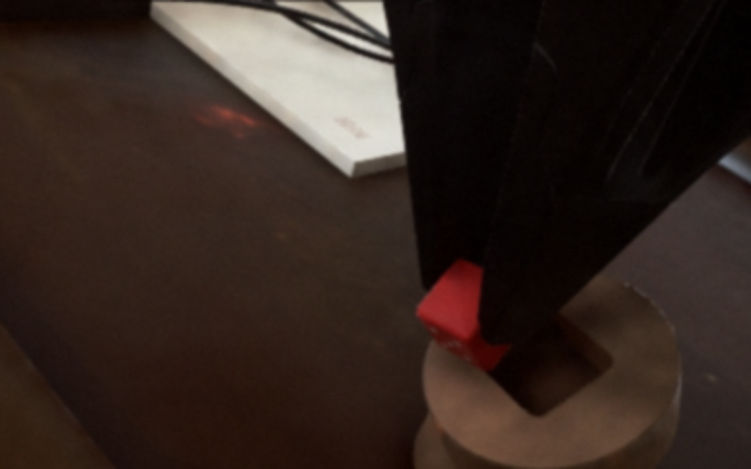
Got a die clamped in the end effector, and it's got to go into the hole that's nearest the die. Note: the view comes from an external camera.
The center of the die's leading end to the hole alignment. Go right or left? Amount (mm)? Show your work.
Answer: Leading end at (484, 333), hole at (543, 360)
Gap along the axis ≈ 1.7 mm
Pushed straight in, it lands at (486, 338)
Its miss has a component of 51.5 px left
Scale that way ≈ 5.31 px/mm
Offset = 51.5 / 5.31 = 9.7 mm
Answer: 9.7 mm right
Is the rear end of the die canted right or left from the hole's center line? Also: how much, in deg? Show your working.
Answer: Leading end at (484, 333)
10 mm back along its center line: (468, 307)
If it were straight, that would be at (475, 300)
The difference has a component of 8.6 px left
At about 5.45 px/mm, that's 8.6 / 5.45 = 1.6 mm
Its rear end leans asin(1.6 / 10) = 9° that way, so its leading end points right
Answer: 9° left
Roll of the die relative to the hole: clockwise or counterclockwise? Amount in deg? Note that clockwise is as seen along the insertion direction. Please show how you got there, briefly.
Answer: Across its leading end, its midline runs from (462, 361) to (506, 306)
Matched to the hole, that would run from (457, 357) to (511, 309)
So it's rolled about 12° counterclockwise
Answer: 12° counterclockwise
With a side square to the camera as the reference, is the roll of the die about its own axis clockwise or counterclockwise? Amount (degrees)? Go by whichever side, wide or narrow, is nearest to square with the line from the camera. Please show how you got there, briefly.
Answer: Across its leading end, its midline runs from (462, 361) to (506, 306)
Square to the camera, that would run from (453, 352) to (516, 314)
So it's rolled about 25° counterclockwise
Answer: 25° counterclockwise
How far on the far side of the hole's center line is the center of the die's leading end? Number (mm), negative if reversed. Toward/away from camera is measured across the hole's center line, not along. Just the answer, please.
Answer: 8.4
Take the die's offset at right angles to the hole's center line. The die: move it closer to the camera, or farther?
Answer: Closer
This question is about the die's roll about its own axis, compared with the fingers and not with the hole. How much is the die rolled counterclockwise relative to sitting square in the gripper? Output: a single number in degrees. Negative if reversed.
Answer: 11
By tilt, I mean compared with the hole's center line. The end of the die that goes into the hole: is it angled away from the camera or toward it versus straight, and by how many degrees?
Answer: Away from the camera, 6°
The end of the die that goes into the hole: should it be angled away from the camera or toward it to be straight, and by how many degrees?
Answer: Toward the camera, 6°
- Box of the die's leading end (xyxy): [437, 292, 534, 377]
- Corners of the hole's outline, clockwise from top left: (473, 360), (550, 306), (620, 361), (536, 421)
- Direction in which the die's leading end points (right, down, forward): [0.47, 0.44, 0.77]
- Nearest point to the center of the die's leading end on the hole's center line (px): (542, 355)
